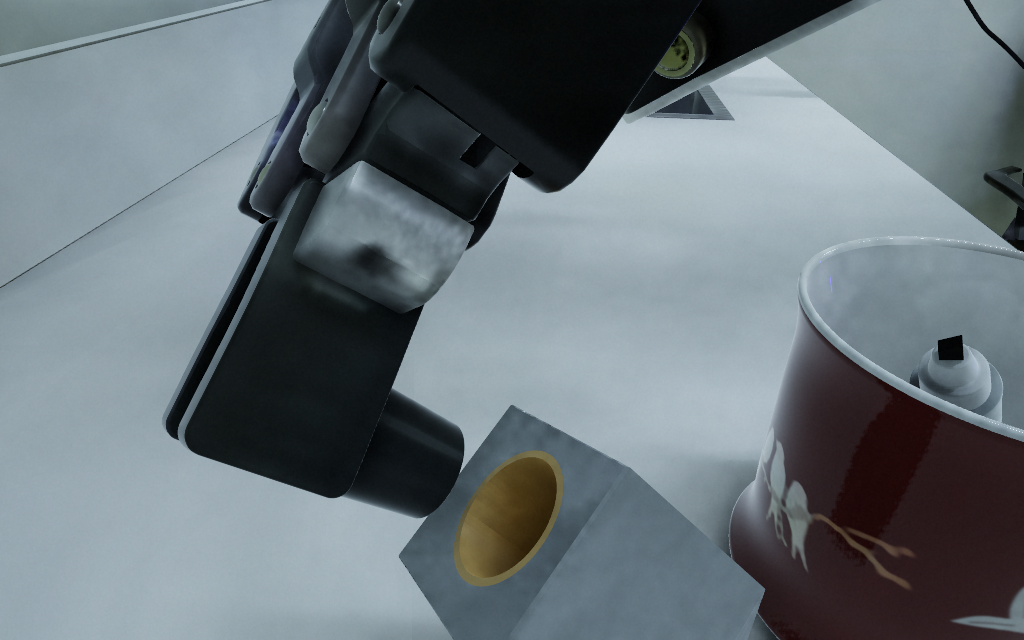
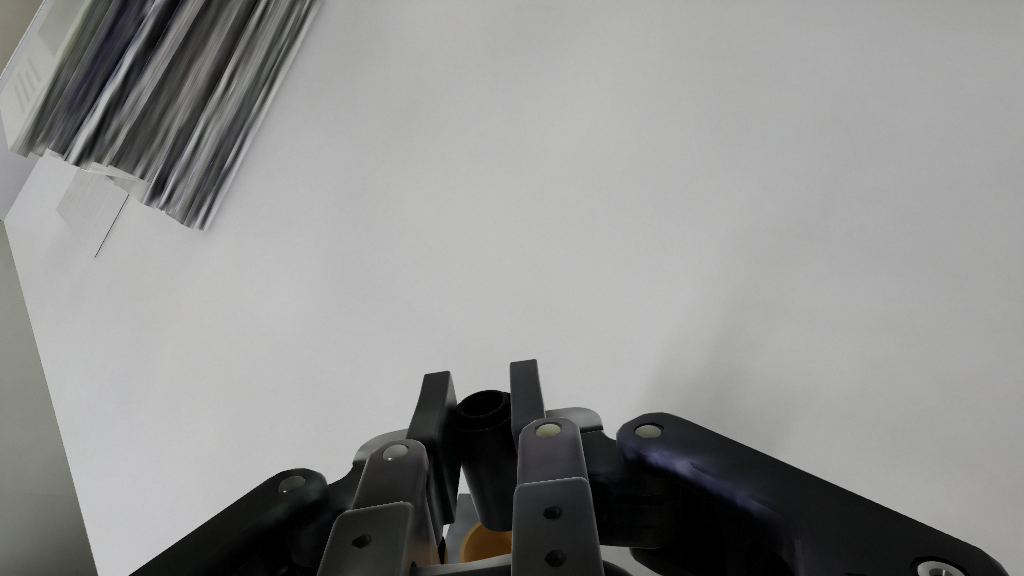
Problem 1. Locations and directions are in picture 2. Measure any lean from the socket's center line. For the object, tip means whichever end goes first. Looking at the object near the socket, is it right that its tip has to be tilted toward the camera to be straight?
No
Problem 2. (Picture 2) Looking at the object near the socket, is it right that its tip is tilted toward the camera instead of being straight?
Yes
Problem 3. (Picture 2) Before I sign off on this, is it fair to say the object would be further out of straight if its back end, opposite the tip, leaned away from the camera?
Yes
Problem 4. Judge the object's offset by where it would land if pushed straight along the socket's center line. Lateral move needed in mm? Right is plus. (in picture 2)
-5 mm
